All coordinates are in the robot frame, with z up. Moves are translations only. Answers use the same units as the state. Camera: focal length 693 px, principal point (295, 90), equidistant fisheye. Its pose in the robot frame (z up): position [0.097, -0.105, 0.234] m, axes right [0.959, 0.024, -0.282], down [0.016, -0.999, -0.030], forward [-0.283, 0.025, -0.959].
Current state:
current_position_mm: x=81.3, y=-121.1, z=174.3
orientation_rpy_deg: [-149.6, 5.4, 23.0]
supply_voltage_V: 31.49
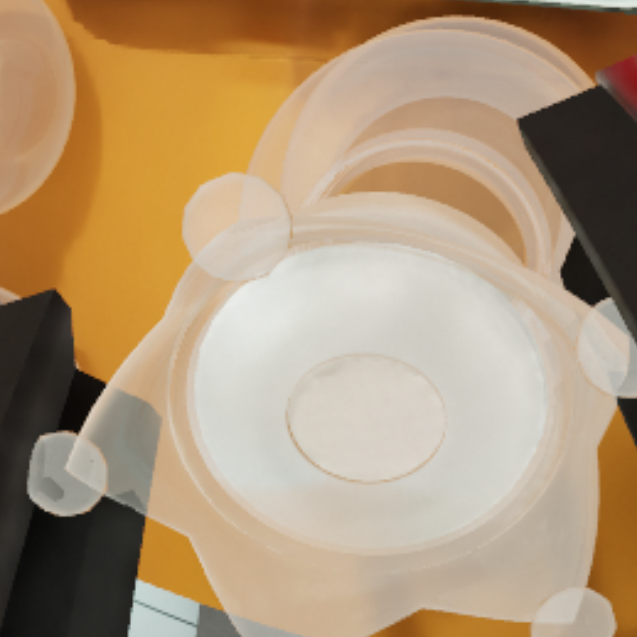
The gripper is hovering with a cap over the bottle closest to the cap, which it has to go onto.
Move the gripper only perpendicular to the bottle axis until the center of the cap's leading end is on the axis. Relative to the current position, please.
x=1.0, y=4.6, z=0.0

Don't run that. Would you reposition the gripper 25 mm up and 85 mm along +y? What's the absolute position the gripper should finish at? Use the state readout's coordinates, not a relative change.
x=81.3, y=-36.1, z=199.3
